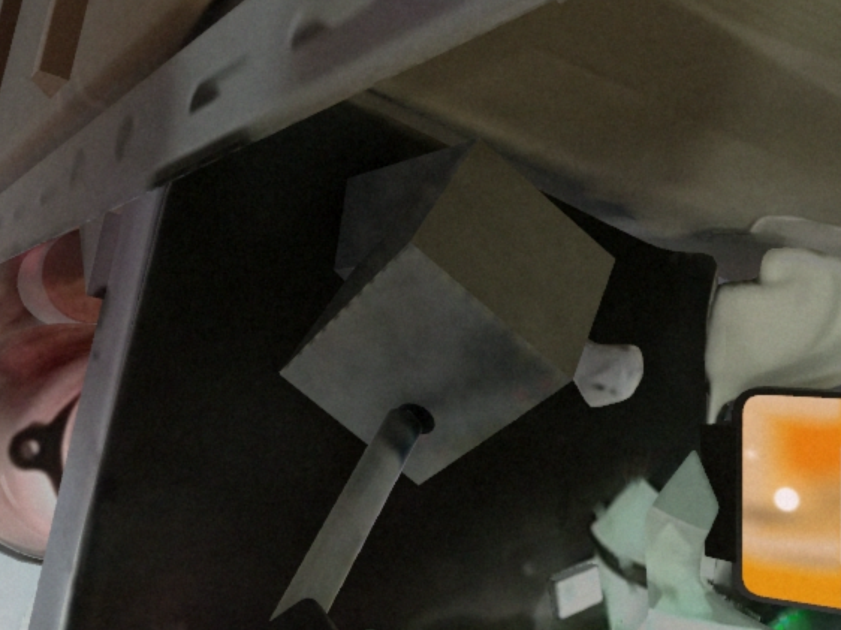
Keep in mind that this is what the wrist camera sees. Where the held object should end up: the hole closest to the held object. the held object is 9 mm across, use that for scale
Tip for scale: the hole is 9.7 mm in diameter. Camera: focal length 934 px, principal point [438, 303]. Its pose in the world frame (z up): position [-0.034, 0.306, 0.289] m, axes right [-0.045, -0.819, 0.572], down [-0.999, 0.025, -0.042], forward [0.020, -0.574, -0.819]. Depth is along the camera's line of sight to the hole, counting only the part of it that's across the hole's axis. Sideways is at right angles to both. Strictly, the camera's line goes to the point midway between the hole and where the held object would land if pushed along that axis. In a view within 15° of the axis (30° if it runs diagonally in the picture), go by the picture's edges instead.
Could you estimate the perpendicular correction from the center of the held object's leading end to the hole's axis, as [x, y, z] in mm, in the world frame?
[-2.2, -1.5, -0.5]
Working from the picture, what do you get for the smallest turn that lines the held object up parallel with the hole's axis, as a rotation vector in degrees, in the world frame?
[4, 5, -4]
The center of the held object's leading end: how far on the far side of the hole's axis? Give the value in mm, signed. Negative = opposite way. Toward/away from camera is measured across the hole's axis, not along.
-1.9
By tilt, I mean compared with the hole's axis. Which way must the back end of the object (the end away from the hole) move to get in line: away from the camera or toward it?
Toward it
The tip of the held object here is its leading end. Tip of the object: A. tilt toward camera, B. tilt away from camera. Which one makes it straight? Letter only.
B
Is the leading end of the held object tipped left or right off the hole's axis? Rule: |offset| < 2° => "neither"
neither
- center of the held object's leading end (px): [407, 415]
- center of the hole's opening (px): [415, 418]
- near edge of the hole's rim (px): [422, 406]
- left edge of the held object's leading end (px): [392, 407]
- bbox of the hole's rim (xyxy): [396, 403, 434, 434]
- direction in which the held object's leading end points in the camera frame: [0.38, -0.66, 0.64]
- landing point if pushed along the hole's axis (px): [410, 410]
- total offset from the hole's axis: 2.7 mm
